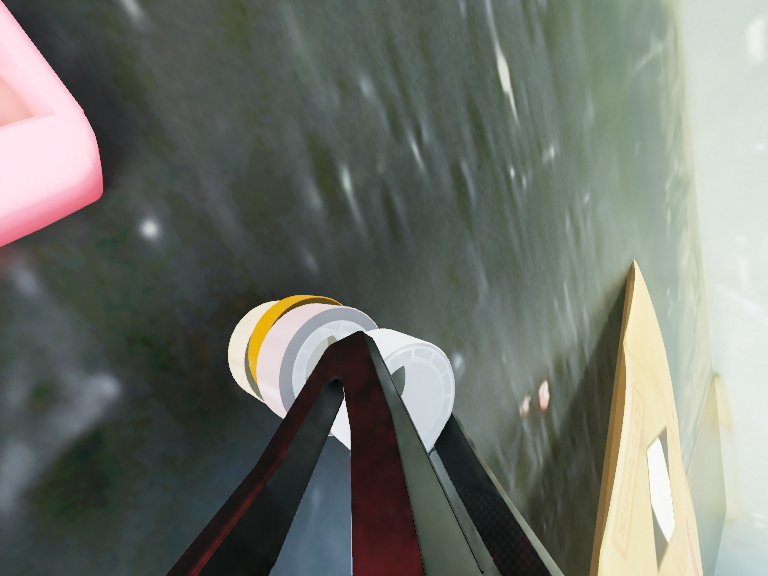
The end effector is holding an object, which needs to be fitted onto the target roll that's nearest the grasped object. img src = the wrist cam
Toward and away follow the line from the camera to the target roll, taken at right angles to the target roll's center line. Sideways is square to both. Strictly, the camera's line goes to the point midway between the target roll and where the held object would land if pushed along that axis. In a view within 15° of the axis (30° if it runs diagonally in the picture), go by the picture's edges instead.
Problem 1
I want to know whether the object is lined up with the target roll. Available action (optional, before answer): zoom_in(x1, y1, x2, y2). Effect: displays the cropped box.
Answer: zoom_in(190, 250, 450, 510)
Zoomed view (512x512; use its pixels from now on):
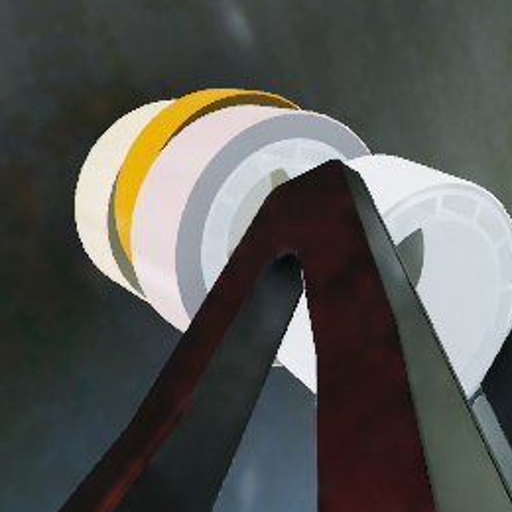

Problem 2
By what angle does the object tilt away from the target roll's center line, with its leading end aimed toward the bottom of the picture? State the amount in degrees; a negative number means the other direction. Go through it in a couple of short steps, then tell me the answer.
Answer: Leading end at [362, 268]
10 mm back along its center line: [401, 291]
If it were straight, that would be at [405, 284]
The difference has a component of 7.9 px toward the bottom of the picture
At about 7.01 px/mm, that's 7.9 / 7.01 = 1.1 mm
Its tail end leans asin(1.1 / 10) = 6° that way, so its leading end points toward the top of the picture
Answer: -6

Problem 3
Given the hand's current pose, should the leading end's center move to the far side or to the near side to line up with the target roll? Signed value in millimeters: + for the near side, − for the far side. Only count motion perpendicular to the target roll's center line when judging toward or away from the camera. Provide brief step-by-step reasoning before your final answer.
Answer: Leading end at [362, 268], target roll at [293, 237]
Gap along the axis ≈ 16.3 mm
Pushed straight on, it lands at [304, 247]
Its miss has a component of 14.1 px to the far side
Scale that way ≈ 4.62 px/mm
Offset = 14.1 / 4.62 = 3.1 mm
Answer: +3.1
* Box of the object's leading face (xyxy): [258, 154, 449, 382]
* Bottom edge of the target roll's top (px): [245, 367]
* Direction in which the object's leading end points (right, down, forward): [-0.60, -0.12, 0.79]
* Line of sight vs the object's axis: 41 degrees
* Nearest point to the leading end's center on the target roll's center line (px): [350, 258]
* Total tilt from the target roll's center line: 7 degrees
